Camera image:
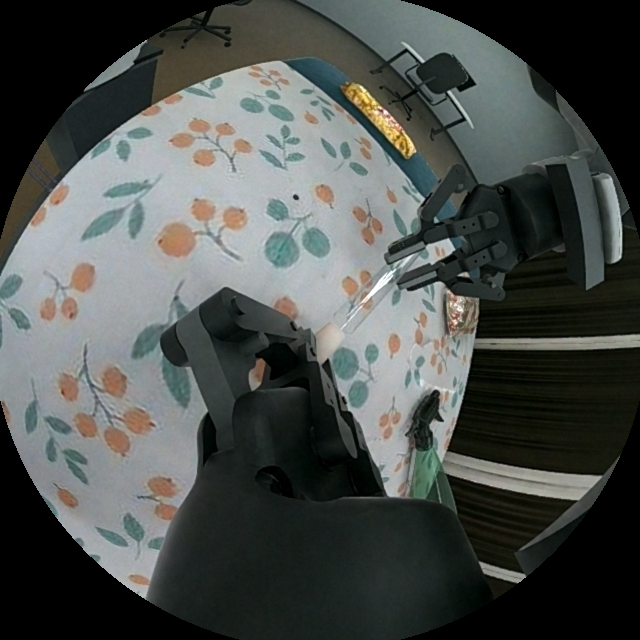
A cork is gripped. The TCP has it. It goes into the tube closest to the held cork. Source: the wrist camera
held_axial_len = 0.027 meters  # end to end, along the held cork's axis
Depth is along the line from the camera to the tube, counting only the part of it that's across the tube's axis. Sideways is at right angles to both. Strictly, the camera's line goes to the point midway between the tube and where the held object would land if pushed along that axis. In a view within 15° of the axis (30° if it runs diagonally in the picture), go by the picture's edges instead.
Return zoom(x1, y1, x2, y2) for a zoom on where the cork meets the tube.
zoom(290, 280, 390, 380)
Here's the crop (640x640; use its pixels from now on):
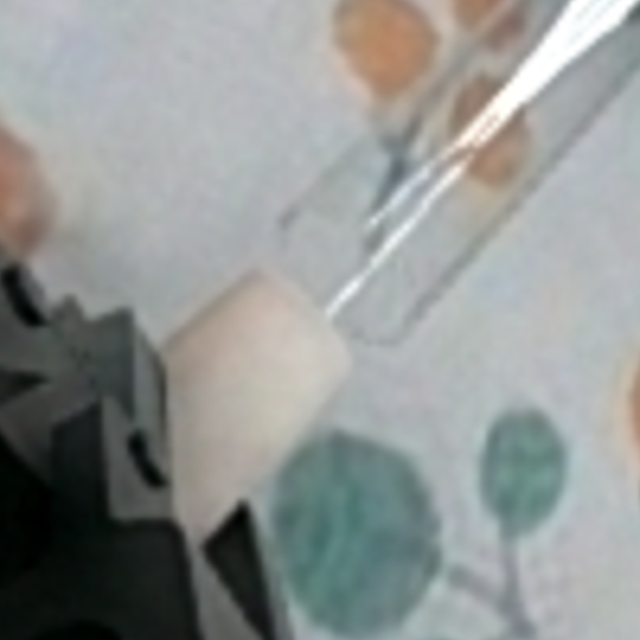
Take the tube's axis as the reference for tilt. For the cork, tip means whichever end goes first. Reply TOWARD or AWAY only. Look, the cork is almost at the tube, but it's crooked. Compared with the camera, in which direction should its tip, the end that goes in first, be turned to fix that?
AWAY
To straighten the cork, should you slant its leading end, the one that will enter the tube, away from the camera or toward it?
away
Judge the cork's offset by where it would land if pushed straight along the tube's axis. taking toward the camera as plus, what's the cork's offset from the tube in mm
-3 mm
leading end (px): (300, 321)
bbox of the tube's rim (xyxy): [279, 214, 405, 336]
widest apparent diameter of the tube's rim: 156 px
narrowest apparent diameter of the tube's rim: 84 px
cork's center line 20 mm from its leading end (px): (173, 445)
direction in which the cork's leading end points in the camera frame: [0.70, -0.66, 0.28]
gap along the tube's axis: 6 mm
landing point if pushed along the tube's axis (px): (331, 289)
